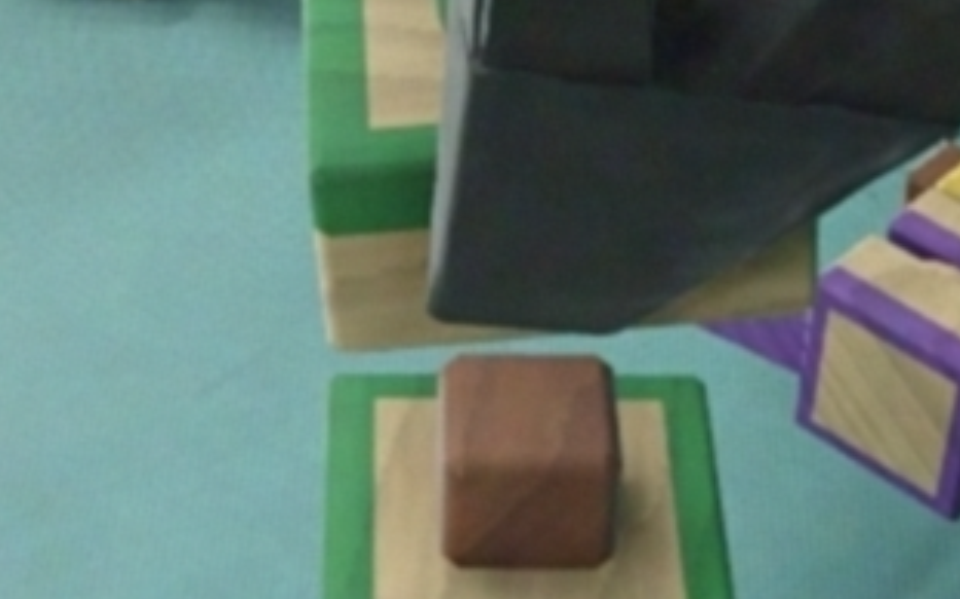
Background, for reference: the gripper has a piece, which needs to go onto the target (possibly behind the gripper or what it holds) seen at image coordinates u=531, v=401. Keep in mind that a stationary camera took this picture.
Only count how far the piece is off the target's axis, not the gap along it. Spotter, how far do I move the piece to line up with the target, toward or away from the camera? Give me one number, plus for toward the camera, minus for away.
-4.3 mm
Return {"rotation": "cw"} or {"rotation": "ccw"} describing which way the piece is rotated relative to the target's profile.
{"rotation": "ccw"}
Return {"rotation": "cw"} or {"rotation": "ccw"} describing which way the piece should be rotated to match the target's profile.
{"rotation": "cw"}
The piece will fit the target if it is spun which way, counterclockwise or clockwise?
clockwise
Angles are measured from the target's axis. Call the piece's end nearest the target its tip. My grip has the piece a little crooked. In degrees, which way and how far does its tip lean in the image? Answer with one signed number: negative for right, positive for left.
-5°
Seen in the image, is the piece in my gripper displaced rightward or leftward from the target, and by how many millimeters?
Rightward, 0.7 mm
